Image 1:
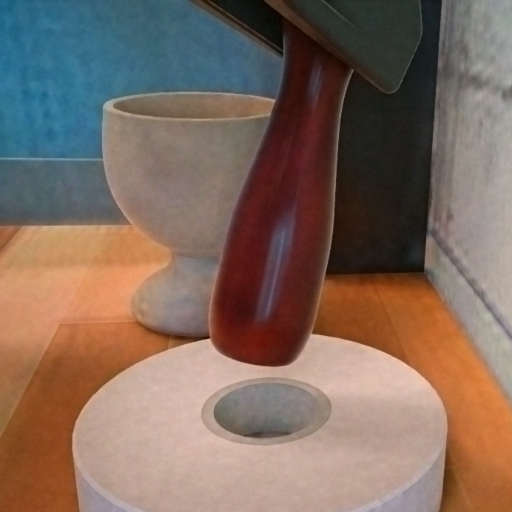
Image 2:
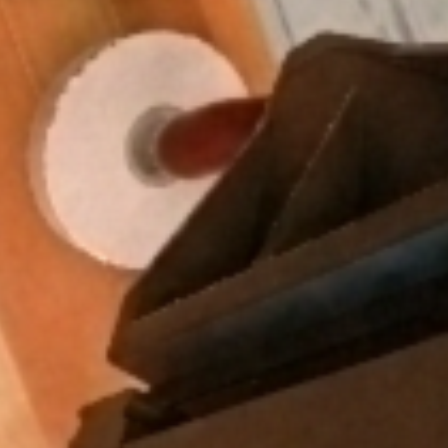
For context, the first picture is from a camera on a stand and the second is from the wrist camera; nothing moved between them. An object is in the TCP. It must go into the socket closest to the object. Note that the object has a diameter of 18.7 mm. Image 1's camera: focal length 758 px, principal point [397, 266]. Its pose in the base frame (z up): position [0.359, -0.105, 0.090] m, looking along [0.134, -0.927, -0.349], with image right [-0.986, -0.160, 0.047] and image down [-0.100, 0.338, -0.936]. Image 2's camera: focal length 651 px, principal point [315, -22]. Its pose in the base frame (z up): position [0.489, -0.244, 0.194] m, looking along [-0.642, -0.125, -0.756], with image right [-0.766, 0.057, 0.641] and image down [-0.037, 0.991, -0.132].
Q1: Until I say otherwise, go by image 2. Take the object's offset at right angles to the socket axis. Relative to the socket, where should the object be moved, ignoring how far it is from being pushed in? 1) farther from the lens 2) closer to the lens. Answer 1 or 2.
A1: 1

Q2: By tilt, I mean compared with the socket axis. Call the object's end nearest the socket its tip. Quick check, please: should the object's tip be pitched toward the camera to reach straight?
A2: No

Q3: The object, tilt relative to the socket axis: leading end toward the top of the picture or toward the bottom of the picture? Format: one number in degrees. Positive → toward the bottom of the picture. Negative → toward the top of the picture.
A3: 14.7

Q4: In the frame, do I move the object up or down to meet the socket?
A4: up

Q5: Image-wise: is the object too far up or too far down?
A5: Too far down
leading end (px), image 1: [254, 351]
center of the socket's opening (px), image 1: [267, 408]
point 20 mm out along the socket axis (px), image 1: [265, 309]
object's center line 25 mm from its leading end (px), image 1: [284, 216]
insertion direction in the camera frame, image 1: [-0.05, 0.94, 0.35]
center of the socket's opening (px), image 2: [163, 145]
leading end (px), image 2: [175, 150]
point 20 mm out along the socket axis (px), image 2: [197, 150]
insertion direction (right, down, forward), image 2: [-0.64, 0.13, 0.76]
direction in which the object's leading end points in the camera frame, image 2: [-0.73, 0.34, 0.60]
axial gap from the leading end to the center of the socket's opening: 11.6 mm
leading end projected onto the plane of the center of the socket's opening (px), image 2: [156, 147]
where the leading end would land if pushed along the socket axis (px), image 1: [255, 408]

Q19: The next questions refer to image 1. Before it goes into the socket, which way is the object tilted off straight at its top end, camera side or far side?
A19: Far side

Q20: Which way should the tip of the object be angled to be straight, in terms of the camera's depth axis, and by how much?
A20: Away from the camera, 9.3°

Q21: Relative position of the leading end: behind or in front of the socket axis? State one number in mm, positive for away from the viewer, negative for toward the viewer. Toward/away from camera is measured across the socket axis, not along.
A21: 0.4

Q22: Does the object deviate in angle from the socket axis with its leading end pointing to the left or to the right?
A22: left

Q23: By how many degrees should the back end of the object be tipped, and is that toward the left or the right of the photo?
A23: 12.9°, toward the left.
